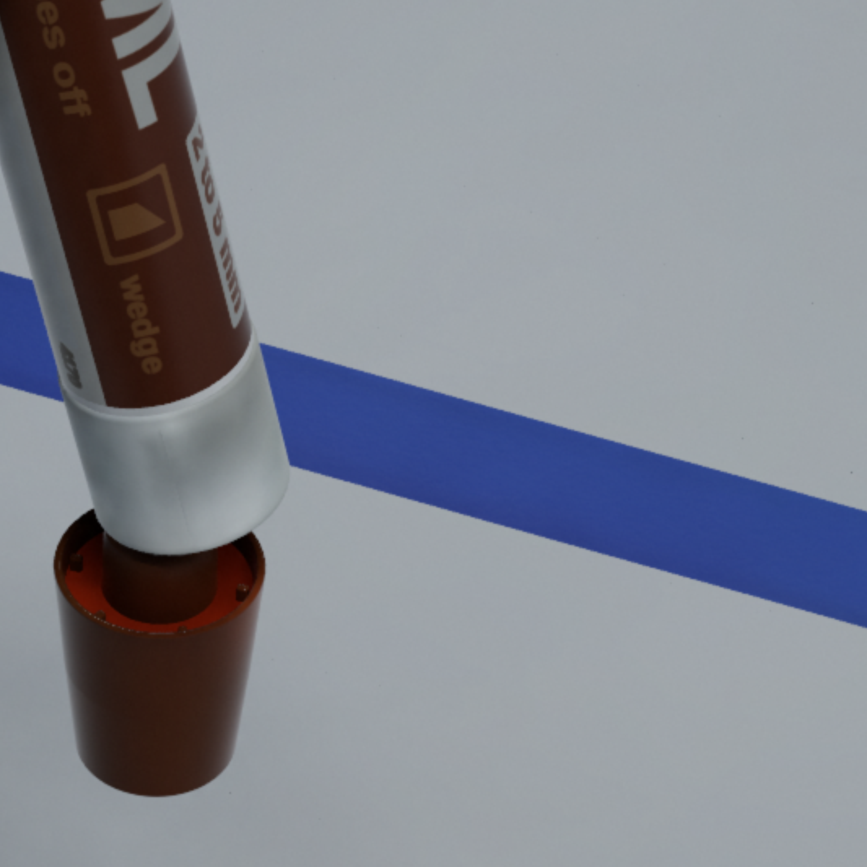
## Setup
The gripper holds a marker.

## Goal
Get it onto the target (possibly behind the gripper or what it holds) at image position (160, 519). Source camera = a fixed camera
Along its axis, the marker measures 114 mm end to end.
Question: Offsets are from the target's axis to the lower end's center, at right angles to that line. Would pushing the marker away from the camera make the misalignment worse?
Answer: Yes

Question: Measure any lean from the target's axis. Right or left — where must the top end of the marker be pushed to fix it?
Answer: It must be pushed to the right.

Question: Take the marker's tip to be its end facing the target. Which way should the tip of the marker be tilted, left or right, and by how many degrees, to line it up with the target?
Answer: Left, 13 degrees

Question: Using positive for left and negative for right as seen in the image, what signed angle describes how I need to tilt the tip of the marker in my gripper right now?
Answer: 13°

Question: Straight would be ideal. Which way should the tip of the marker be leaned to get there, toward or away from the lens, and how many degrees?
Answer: Away from the lens, 3°

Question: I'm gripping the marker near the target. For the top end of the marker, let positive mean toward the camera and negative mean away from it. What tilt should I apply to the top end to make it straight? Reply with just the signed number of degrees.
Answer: 3

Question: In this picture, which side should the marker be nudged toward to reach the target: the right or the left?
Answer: It should be nudged toward the left.
